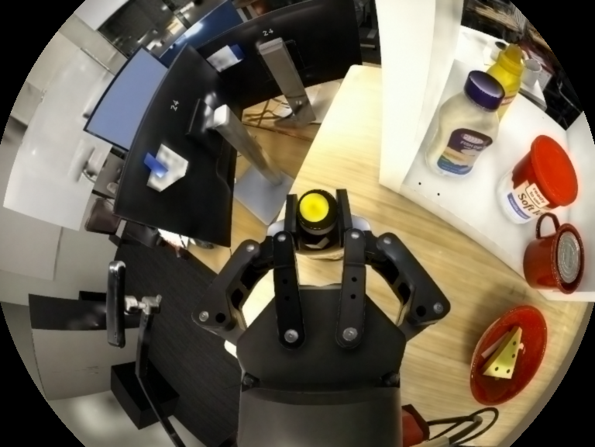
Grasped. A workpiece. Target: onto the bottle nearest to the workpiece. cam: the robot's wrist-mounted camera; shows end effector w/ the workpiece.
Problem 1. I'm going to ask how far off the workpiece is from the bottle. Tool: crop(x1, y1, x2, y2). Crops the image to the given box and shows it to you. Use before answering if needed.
crop(270, 170, 370, 270)
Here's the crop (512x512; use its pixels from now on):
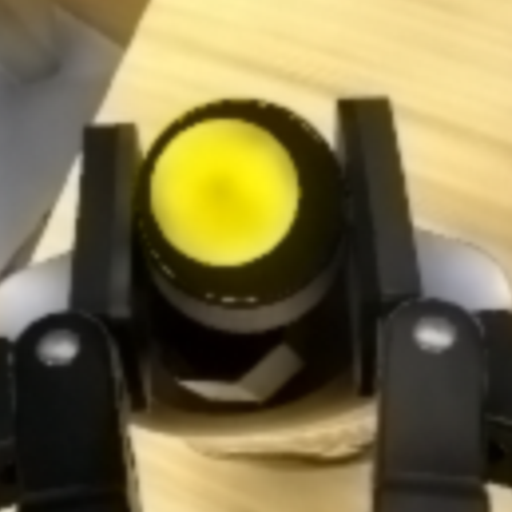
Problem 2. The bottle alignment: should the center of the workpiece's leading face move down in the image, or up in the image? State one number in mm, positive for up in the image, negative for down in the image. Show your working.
Leading end at (244, 228), bottle at (212, 308)
Gap along the axis ≈ 12.2 mm
Pushed straight on, it lands at (260, 249)
Its miss has a component of 55.6 px up in the image
Scale that way ≈ 5.9 px/mm
Offset = 55.6 / 5.9 = 9.4 mm
=> -9.4
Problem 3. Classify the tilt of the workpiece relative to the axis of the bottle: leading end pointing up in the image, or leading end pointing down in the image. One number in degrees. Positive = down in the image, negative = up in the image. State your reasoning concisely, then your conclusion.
Leading end at (244, 228)
20 mm back along its center line: (241, 207)
If it were straight, that would be at (212, 187)
The difference has a component of 21.4 px down in the image
At about 6.94 px/mm, that's 21.4 / 6.94 = 3.1 mm
Its rear end leans asin(3.1 / 20) = 9° that way, so its leading end points up in the image
=> -9
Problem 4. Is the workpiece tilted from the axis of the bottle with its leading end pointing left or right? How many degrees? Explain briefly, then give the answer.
Leading end at (244, 228)
20 mm back along its center line: (241, 207)
If it were straight, that would be at (212, 187)
The difference has a component of 27.6 px right
At about 7.15 px/mm, that's 27.6 / 7.15 = 3.9 mm
Its rear end leans asin(3.9 / 20) = 11° that way, so its leading end points left
=> left, 11°
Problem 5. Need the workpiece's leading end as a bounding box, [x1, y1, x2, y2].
[140, 127, 347, 332]
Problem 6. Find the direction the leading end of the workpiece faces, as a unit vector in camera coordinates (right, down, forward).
[0.11, 0.10, 0.99]
